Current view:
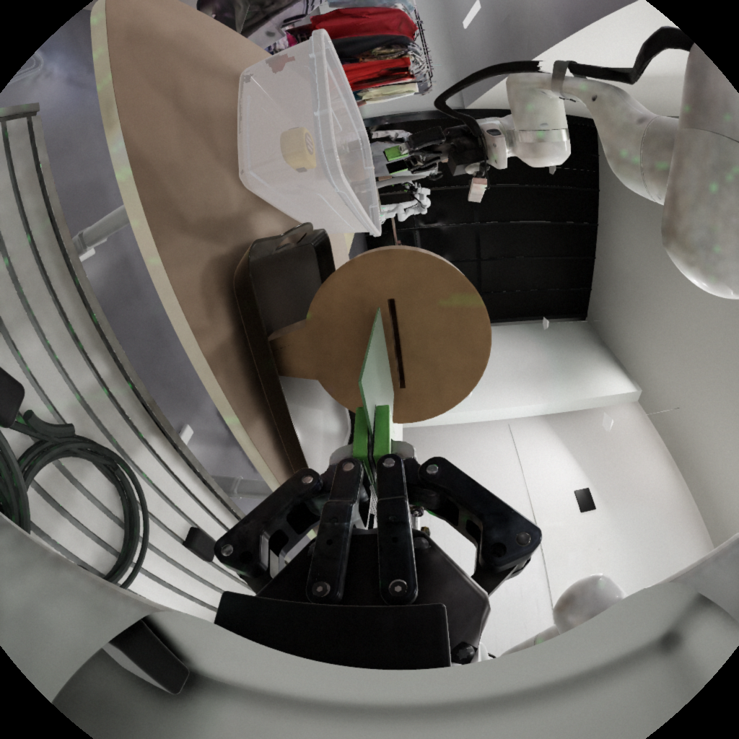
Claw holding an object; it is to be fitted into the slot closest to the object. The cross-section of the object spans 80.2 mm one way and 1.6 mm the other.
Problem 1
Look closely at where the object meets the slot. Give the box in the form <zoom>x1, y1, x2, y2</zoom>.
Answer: <zoom>290, 240, 490, 440</zoom>
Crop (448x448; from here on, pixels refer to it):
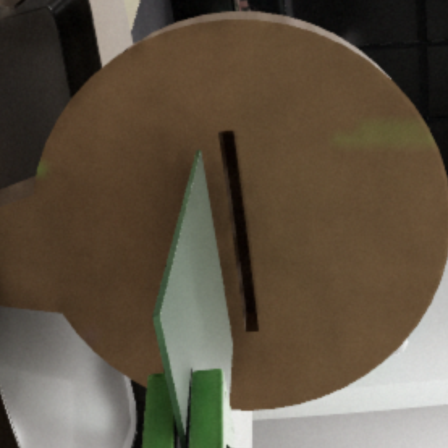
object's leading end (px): [216, 252]
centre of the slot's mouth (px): [240, 237]
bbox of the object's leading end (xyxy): [196, 149, 232, 344]
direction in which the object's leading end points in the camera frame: [0.10, -0.45, 0.89]
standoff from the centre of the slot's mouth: 1.10 cm
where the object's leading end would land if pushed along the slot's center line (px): [217, 241]

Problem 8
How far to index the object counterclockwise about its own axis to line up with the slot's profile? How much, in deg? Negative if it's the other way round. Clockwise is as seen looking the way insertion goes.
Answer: -1.0

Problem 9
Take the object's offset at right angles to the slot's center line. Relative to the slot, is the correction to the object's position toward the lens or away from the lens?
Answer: Toward the lens

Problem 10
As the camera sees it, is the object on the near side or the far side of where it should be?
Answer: the far side

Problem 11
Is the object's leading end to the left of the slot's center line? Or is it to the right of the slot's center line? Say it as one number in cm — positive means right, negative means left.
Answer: -0.83

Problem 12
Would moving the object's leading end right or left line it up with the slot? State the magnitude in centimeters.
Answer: right, 0.83 cm
